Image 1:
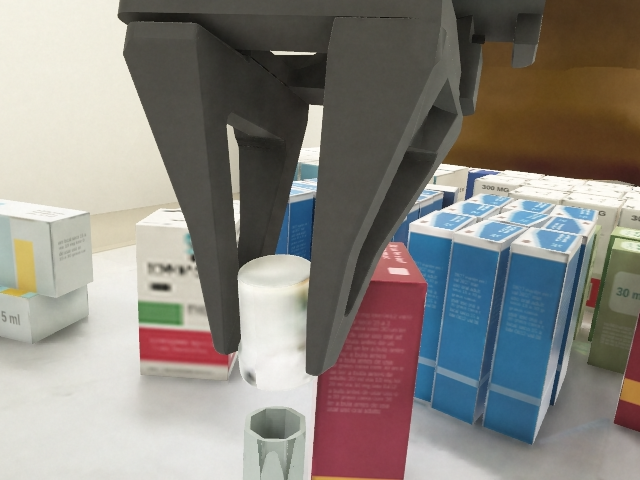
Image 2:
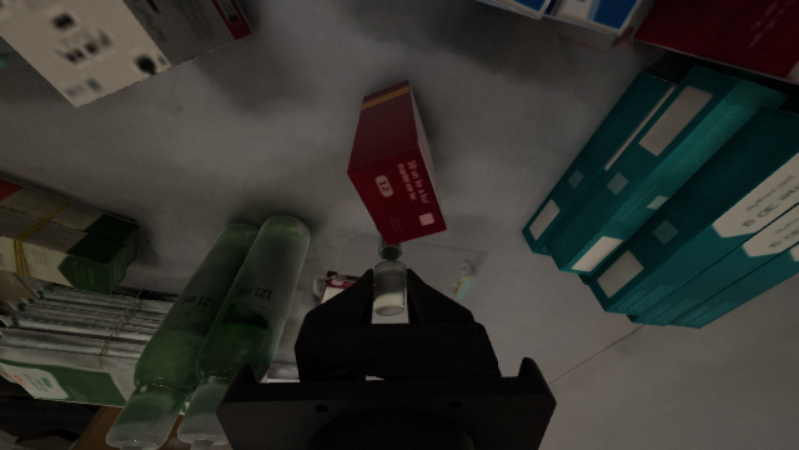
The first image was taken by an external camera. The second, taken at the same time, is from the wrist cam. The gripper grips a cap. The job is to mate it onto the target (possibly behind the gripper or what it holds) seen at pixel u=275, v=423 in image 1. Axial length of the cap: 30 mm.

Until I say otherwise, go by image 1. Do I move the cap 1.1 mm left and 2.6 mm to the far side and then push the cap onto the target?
No. That move goes the wrong way. Swing the cap's rear end 5° right and 10° to the far side, pivoting on its leading end. Move the cap 1.1 mm left and 2.6 mm to the near side. Then guide it straight on.
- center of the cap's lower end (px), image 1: [282, 366]
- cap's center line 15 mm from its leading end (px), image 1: [279, 319]
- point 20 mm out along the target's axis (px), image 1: [278, 356]
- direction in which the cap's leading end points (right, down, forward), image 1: [0.02, 0.90, 0.44]
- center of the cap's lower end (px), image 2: [390, 267]
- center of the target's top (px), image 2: [390, 253]
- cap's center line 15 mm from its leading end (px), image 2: [390, 288]
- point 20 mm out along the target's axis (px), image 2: [390, 275]
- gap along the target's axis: 15.5 mm
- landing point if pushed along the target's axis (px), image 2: [390, 250]
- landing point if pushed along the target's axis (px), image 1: [280, 417]
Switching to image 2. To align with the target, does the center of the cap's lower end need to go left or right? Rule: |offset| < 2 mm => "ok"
ok
